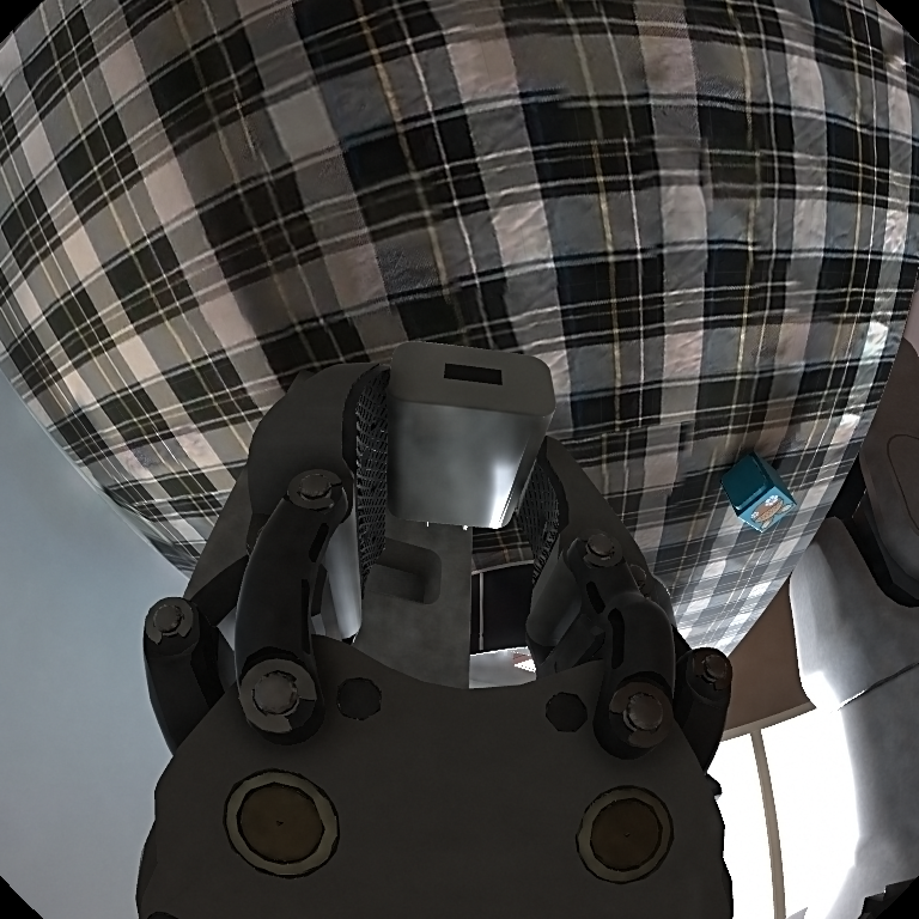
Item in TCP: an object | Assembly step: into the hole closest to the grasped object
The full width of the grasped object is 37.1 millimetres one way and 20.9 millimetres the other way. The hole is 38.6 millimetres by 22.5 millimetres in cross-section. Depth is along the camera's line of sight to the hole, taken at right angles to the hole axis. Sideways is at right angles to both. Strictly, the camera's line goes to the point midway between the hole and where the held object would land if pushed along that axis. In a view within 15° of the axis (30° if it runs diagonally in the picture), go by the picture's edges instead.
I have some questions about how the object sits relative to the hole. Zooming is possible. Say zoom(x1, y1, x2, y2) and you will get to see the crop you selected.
zoom(320, 240, 760, 680)
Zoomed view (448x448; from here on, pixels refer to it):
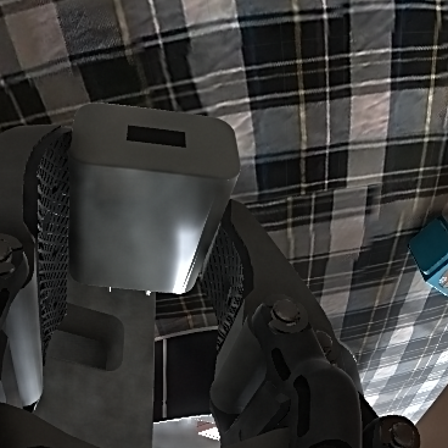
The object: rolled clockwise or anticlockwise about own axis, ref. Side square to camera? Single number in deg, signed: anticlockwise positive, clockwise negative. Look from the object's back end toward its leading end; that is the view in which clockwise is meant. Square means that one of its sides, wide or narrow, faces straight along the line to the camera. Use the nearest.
+6.0
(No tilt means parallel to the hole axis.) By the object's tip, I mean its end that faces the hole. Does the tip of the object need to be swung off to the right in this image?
No.
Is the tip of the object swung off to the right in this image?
Yes.
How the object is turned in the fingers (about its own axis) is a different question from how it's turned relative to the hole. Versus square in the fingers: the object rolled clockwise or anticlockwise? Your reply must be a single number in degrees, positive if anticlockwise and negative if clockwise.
+1.2
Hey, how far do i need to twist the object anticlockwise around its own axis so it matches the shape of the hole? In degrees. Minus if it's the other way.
-2.0
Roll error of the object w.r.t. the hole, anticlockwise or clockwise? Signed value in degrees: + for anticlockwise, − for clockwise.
+2.0
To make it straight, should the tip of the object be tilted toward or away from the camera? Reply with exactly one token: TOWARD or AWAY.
TOWARD
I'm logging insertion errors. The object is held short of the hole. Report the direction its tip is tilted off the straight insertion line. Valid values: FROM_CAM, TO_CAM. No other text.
FROM_CAM
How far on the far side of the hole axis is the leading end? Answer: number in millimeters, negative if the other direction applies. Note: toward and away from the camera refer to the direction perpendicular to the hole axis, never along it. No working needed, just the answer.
+16.0
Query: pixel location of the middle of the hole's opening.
(69, 331)
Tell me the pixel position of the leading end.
(128, 287)
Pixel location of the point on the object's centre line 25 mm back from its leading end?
(136, 242)
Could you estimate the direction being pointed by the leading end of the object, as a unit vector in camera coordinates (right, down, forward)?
[-0.12, 0.62, 0.77]
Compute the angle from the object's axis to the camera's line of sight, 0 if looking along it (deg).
30.8
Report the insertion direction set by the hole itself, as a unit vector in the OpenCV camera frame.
[-0.39, 0.67, 0.63]
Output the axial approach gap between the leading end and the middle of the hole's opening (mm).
16.1
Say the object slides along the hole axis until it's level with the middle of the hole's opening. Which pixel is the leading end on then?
(111, 312)
